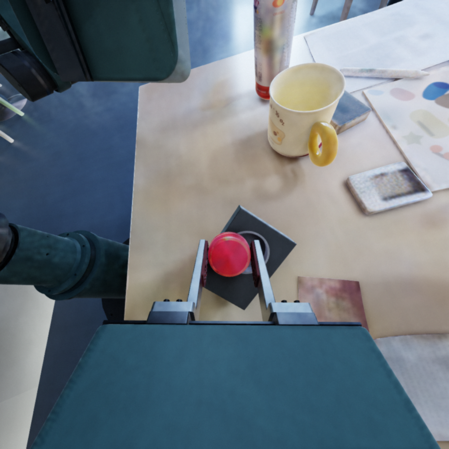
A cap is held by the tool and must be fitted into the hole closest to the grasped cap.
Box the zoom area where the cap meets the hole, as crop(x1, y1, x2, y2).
crop(180, 190, 300, 310)
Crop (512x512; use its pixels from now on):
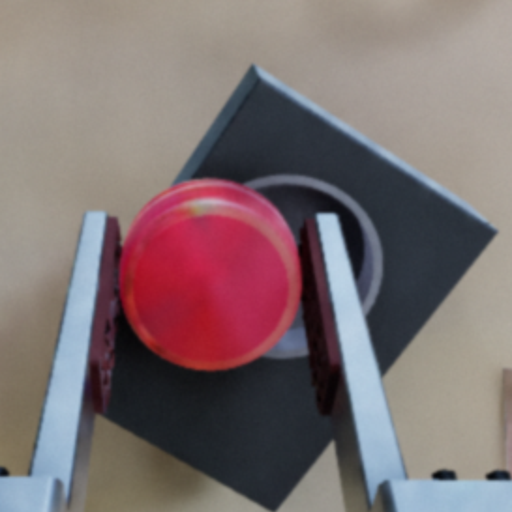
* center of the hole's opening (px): [283, 269]
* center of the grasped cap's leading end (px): [209, 262]
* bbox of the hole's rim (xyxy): [193, 183, 373, 350]
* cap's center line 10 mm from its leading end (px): [210, 277]
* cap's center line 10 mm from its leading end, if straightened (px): [209, 280]
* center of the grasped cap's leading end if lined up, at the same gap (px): [284, 271]
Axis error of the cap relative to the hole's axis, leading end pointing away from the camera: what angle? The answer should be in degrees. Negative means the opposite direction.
2.8
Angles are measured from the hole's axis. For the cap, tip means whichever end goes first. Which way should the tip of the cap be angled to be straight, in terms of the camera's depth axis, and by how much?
Toward the camera, 2.8°
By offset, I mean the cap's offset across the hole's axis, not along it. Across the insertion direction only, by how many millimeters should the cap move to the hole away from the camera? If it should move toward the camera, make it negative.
+5.0 mm
